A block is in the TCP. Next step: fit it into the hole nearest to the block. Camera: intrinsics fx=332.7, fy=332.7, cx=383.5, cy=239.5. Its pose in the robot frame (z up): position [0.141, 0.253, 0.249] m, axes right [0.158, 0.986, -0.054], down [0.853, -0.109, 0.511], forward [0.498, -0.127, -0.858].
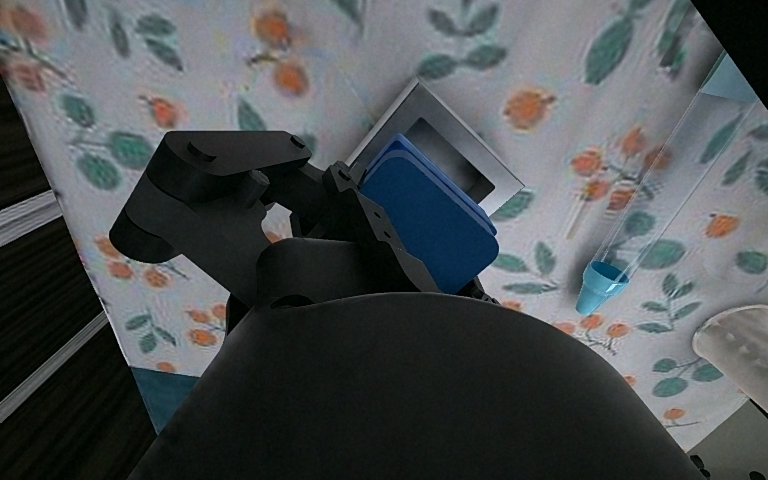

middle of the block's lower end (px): x=403, y=214
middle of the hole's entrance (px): x=422, y=191
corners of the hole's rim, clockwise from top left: x=420, y=115, x=497, y=187, x=424, y=252, x=351, y=194
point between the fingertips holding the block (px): x=401, y=227
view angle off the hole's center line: 23 degrees
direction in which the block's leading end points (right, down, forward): [0.06, -0.41, 0.91]
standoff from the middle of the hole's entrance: 34.1 mm
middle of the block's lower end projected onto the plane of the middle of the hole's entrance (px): x=403, y=191
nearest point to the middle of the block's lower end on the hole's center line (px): x=425, y=215
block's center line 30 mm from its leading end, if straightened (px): x=402, y=242

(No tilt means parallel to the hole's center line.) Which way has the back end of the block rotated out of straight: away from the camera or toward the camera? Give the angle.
Toward the camera, 6°

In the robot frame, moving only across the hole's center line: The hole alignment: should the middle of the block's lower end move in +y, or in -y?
+y

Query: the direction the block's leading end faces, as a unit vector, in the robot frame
[0.11, -0.01, -0.99]

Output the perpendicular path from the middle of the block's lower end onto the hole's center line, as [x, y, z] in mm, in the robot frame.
[1.9, 12.4, 0.0]
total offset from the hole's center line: 12.5 mm
